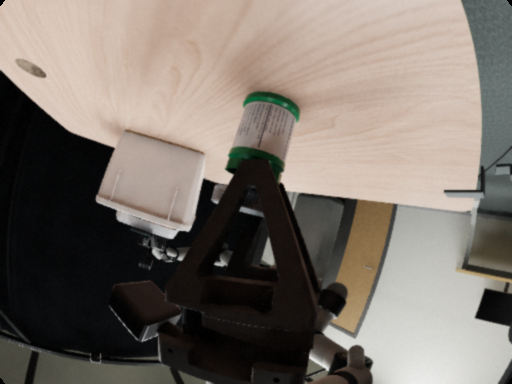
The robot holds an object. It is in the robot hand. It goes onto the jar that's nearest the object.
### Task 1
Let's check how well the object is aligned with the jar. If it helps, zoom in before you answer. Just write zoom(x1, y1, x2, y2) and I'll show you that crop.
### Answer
zoom(210, 130, 320, 240)
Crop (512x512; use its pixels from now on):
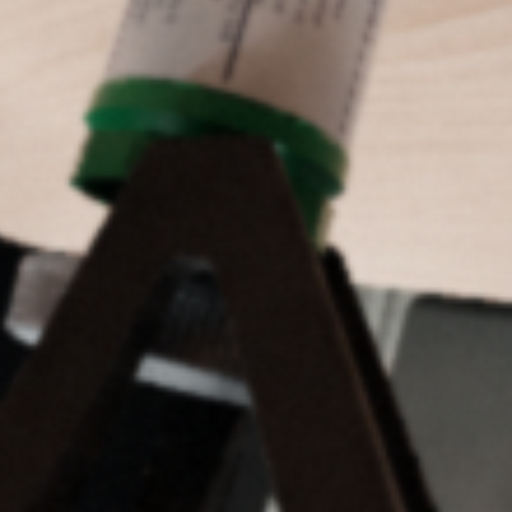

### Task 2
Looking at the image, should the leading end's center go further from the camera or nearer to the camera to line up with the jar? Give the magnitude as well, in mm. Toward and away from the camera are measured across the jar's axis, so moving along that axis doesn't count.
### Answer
Unclear from this view: probably between 12 mm nearer and 5 mm further. A closer look or another angle would help.

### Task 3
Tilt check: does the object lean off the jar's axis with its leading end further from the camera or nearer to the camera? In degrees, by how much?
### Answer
4° further

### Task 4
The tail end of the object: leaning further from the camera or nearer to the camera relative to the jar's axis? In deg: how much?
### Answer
4° nearer

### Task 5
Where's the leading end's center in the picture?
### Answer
(175,304)

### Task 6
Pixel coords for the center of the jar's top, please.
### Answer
(195,219)

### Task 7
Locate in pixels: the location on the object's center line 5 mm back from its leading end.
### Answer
(165,341)

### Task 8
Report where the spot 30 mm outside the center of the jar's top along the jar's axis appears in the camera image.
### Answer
(133,436)

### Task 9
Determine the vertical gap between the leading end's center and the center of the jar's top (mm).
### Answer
12

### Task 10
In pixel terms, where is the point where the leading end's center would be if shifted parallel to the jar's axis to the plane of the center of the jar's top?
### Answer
(200,217)

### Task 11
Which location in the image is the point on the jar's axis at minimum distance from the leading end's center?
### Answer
(171,304)
